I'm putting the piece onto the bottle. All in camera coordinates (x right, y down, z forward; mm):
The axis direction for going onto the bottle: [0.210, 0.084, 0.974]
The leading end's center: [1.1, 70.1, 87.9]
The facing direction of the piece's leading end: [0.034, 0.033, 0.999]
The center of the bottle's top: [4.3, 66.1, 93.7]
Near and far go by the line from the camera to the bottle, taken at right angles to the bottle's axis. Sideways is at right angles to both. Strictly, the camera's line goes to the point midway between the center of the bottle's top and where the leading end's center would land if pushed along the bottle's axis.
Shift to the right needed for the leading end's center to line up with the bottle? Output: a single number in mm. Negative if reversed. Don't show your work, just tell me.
0.6

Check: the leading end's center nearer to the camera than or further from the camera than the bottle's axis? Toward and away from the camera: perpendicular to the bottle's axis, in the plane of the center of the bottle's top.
further

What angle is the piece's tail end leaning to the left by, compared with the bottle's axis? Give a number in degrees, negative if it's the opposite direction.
-11
